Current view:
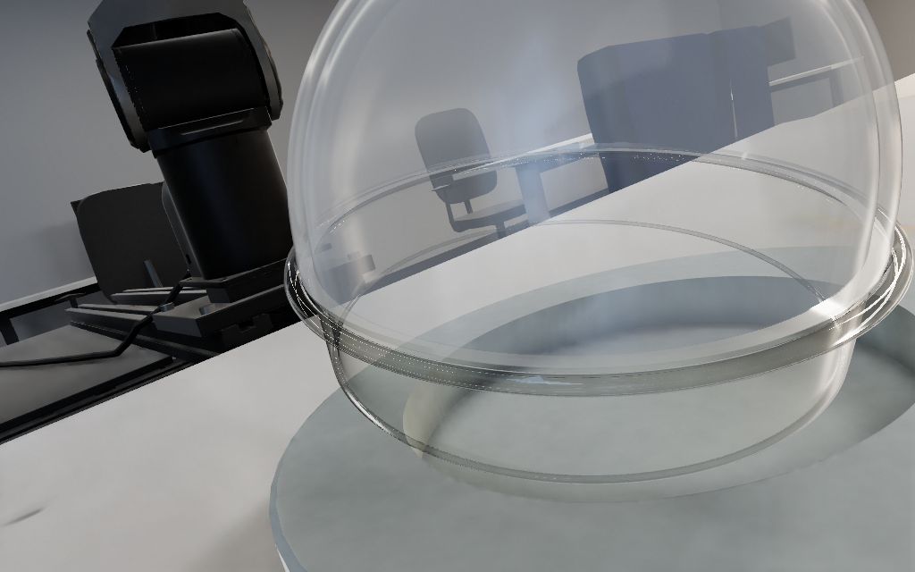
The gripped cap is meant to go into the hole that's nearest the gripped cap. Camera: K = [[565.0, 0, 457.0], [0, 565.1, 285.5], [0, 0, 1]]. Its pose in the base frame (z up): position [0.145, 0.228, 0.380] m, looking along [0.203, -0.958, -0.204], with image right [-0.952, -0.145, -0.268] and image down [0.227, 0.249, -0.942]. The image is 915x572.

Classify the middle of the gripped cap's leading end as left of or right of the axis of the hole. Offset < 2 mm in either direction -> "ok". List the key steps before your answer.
Leading end at (567, 306), hole at (629, 352)
Gap along the axis ≈ 12.7 mm
Pushed straight in, it lands at (583, 374)
Its miss has a component of 49.6 px left
Scale that way ≈ 5.75 px/mm
Offset = 49.6 / 5.75 = 8.6 mm
=> left
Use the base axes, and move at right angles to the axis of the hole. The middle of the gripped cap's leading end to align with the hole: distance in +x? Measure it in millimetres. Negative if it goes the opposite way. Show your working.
Move right ≈ 8.6 mm, along [-1.00, 0.02, 0.00]
Move away from the camera ≈ 5.8 mm, along [-0.02, -1.00, 0.00]
x: 8.6 × -1.0 + 5.8 × -0.02 = -8.7 mm
=> -8.7
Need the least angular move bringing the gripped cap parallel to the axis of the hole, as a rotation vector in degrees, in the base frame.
[13, 11, 0]
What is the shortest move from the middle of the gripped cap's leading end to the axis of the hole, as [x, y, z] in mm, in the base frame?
[-8.7, -5.7, 0.0]
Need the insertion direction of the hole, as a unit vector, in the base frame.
[0.00, 0.00, -1.00]
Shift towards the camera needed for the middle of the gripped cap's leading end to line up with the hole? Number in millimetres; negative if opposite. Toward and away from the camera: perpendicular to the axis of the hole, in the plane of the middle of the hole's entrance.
-5.8
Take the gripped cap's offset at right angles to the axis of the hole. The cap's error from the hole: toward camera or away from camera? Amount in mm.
Toward camera, 5.8 mm.
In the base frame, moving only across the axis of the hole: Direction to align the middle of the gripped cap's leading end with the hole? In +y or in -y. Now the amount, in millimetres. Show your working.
Move right ≈ 8.6 mm, along [-1.00, 0.02, 0.00]
Move away from the camera ≈ 5.8 mm, along [-0.02, -1.00, 0.00]
y: 8.6 × 0.02 + 5.8 × -1.0 = -5.6 mm
=> 5.6 mm -y
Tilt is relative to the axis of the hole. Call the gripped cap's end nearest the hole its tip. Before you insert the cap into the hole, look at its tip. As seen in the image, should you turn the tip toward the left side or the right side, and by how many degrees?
The right side, 11 degrees
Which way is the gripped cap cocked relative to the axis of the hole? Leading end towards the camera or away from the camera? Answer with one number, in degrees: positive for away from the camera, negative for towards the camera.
13
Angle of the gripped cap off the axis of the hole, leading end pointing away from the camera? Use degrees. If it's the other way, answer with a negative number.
13
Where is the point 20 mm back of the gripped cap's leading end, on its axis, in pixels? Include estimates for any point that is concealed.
(564, 194)
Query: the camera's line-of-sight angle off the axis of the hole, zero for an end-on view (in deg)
68
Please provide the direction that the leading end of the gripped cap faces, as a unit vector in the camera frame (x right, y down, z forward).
[0.11, 0.89, 0.44]
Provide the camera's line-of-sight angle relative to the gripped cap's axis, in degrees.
61
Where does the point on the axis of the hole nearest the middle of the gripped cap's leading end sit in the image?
(614, 286)
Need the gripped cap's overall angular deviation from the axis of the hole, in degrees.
17
